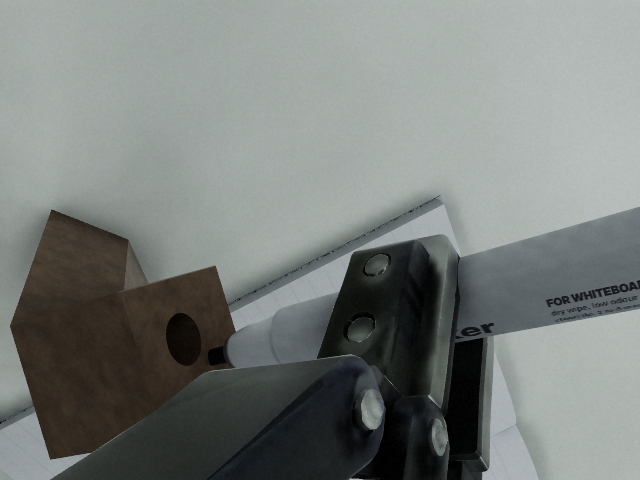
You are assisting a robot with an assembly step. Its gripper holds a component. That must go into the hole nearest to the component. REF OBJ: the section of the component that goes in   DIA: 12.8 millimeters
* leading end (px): [209, 358]
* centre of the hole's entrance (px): [184, 339]
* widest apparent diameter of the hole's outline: 53 px
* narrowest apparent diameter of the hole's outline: 34 px
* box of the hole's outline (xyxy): [166, 312, 201, 365]
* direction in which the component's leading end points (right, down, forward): [-0.84, 0.28, 0.48]
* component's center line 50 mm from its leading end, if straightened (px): [380, 317]
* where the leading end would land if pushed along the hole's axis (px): [206, 358]
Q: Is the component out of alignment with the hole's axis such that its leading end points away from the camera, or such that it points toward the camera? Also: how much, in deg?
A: away, 6°
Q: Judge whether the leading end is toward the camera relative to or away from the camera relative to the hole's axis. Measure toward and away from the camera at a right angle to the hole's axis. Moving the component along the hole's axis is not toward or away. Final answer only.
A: away
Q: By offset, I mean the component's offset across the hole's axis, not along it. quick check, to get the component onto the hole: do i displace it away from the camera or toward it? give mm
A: toward the camera, 7.5 mm
